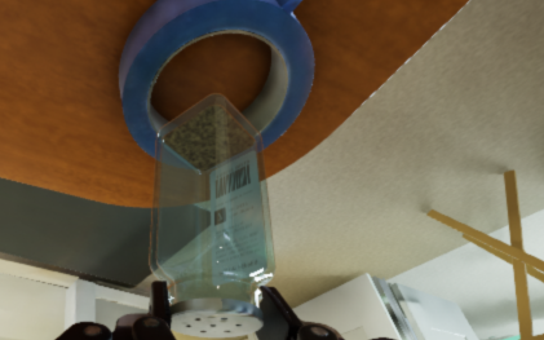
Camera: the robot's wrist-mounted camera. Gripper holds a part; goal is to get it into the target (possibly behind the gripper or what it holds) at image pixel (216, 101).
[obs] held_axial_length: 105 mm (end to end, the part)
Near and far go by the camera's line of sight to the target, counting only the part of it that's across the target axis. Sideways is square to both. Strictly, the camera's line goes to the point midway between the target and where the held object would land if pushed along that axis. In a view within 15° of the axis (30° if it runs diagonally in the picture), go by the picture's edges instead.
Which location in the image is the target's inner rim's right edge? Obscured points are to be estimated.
[285, 74]
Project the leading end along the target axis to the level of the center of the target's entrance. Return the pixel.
[200, 103]
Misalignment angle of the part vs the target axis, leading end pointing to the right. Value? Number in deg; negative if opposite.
10.3
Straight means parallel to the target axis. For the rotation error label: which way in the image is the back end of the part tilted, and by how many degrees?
Left, 10.3°
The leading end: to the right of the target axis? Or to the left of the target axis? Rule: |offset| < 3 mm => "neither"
left
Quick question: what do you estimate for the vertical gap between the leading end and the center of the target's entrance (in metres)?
0.027
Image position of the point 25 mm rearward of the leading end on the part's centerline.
[209, 170]
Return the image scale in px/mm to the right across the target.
1.8
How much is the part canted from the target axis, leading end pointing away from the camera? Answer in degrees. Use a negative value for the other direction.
-3.5
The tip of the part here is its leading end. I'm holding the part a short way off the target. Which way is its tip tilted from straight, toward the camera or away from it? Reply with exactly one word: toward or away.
toward
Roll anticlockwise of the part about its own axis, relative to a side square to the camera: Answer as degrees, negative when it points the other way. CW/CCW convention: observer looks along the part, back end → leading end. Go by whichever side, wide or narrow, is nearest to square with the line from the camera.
35.5
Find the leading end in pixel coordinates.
[208, 133]
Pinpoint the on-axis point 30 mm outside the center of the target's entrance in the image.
[227, 135]
